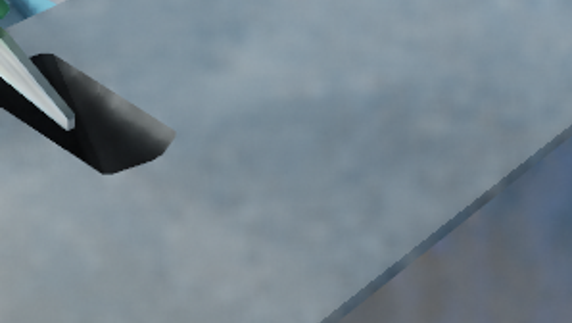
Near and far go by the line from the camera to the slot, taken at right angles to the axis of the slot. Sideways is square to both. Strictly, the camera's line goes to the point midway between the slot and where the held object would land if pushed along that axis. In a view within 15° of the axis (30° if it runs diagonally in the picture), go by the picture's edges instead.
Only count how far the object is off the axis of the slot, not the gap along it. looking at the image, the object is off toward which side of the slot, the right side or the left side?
the left side
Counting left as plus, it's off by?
2.4 mm
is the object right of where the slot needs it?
no
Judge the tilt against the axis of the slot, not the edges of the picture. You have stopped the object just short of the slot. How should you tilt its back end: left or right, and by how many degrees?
Right, 9°
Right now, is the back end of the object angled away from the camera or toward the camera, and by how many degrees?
Toward the camera, 2 degrees
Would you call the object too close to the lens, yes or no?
Yes
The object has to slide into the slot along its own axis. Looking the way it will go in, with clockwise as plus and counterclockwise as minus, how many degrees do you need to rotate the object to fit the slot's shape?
-3°
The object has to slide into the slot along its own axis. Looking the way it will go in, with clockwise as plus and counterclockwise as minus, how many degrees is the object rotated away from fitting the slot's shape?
+3°
